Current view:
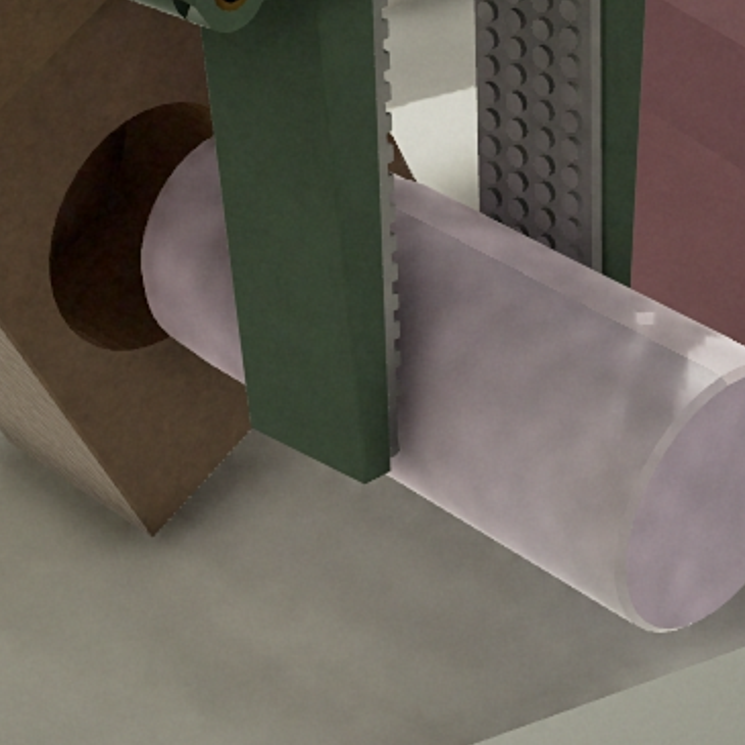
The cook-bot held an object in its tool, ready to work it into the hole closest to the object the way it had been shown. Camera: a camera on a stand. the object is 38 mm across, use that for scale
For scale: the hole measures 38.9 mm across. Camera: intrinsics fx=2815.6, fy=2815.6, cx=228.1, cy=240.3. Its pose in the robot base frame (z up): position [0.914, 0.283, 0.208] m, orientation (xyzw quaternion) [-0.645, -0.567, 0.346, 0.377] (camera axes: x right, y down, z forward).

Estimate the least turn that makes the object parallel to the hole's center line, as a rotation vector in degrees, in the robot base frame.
[1, -2, -1]
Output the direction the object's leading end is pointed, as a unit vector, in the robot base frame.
[-0.82, -0.57, 0.03]
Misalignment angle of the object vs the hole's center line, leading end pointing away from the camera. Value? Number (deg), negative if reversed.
-2
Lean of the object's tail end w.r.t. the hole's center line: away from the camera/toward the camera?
Away
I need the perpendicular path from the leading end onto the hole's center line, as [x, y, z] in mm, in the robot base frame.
[6.6, -9.8, 3.4]
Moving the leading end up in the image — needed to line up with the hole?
No
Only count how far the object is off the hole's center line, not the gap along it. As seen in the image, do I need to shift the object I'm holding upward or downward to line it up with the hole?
downward
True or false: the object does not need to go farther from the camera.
True
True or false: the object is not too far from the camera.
False
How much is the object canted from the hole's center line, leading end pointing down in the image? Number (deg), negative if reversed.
-1
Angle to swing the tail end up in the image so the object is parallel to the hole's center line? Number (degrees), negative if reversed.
1
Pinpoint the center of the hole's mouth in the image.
[154, 227]
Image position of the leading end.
[223, 226]
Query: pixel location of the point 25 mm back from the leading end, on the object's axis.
[338, 290]
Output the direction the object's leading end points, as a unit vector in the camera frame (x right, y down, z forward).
[-0.67, -0.37, 0.65]
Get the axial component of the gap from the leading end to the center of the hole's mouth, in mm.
1.7
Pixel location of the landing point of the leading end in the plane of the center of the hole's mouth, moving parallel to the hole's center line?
[215, 222]
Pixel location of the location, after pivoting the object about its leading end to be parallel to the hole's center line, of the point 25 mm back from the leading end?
[336, 286]
